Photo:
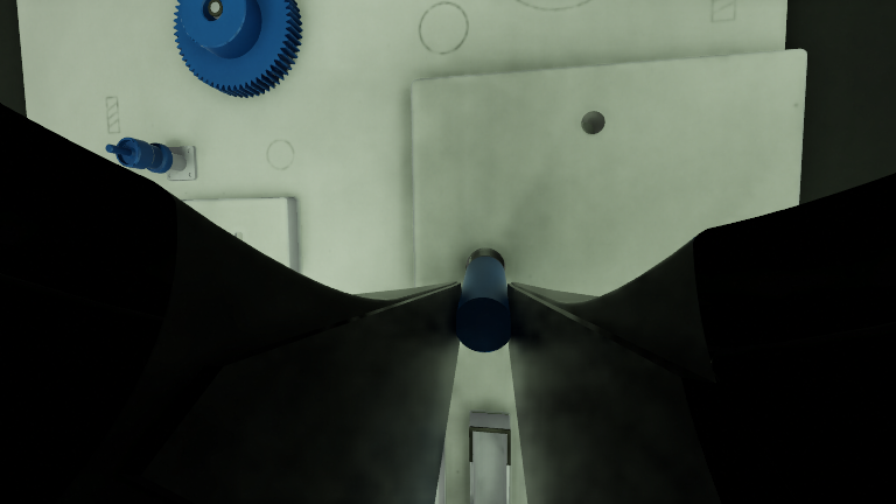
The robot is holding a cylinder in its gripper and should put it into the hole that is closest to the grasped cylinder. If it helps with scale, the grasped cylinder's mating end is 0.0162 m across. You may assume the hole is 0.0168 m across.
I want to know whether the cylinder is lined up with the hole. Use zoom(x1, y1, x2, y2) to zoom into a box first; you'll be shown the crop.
zoom(410, 220, 550, 360)
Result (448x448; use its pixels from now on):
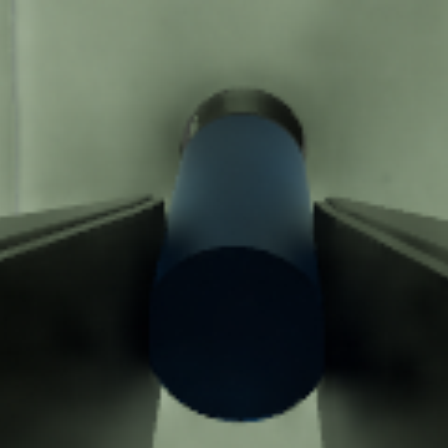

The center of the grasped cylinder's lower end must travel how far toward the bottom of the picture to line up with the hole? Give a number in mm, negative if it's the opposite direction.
-2.0

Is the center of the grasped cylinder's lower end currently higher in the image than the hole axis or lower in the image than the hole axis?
lower

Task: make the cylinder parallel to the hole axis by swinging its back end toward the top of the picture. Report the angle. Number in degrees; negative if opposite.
9

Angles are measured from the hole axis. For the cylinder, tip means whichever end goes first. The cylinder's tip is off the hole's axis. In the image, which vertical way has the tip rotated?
Up

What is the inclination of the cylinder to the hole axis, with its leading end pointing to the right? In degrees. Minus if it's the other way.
-1
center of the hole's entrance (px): [243, 150]
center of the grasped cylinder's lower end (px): [242, 170]
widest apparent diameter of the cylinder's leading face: 125 px
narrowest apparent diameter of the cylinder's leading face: 118 px
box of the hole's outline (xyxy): [181, 88, 306, 211]
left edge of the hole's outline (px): [181, 149]
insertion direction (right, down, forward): [0.14, -0.06, 0.99]
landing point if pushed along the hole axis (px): [243, 165]
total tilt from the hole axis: 9 degrees
